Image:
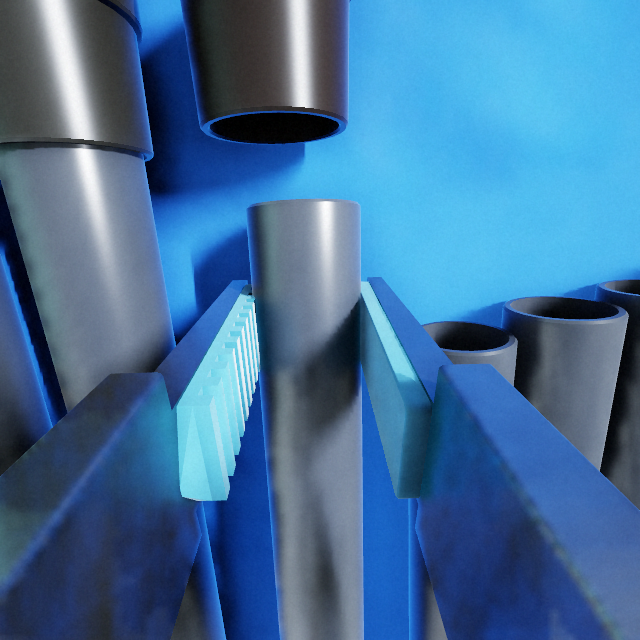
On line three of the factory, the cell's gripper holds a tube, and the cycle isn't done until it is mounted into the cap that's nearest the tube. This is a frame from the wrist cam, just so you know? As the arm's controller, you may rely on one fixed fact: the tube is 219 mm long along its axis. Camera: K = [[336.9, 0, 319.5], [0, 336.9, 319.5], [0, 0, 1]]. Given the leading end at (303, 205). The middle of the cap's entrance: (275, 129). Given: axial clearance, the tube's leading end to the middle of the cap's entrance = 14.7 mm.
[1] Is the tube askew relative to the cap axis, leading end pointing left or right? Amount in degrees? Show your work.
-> Leading end at (303, 205)
50 mm back along its center line: (312, 413)
If it were straight, that would be at (313, 406)
The difference has a component of 1.7 px left
At about 3.87 px/mm, that's 1.7 / 3.87 = 0.4 mm
Its tail end leans asin(0.4 / 50) = 0° that way
Answer: 0°
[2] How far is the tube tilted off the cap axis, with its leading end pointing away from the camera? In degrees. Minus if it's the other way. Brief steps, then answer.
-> If it were straight, the tube would be seen about 88° from end-on
It's seen about 84° from end-on
Its tail end leans 88 - 84 = 4° towards the camera, so its leading end points away from the camera
Answer: 4
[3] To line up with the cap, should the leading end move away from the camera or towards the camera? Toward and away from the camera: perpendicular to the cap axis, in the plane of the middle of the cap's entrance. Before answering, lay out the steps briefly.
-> Leading end at (303, 205), cap at (275, 129)
Gap along the axis ≈ 14.7 mm
Pushed straight in, it lands at (299, 131)
Its miss has a component of 2.3 px away from the camera
Scale that way ≈ 1.23 px/mm
Offset = 2.3 / 1.23 = 1.9 mm
Answer: Towards
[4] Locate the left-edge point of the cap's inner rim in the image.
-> (210, 131)
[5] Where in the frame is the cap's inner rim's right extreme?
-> (339, 128)
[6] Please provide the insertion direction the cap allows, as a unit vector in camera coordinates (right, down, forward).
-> [-0.04, -0.96, -0.29]
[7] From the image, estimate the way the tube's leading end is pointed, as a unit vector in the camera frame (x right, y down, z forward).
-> [-0.03, -0.97, -0.22]
